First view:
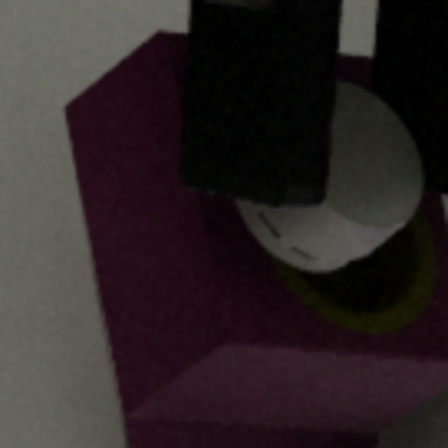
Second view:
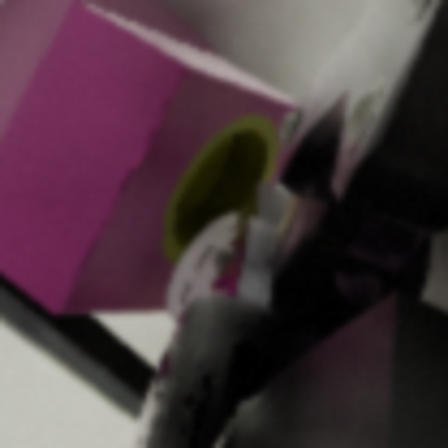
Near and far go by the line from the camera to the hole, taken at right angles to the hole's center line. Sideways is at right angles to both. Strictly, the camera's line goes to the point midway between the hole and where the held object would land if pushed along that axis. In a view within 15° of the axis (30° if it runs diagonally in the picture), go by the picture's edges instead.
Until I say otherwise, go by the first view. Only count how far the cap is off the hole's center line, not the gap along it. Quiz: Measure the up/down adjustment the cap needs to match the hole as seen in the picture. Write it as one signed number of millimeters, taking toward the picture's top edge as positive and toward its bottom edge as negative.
-7 mm
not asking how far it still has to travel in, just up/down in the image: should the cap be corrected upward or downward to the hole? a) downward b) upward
a
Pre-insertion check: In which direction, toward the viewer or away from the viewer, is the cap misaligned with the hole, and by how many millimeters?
Toward the viewer, 9 mm
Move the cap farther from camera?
Yes
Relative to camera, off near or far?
Near
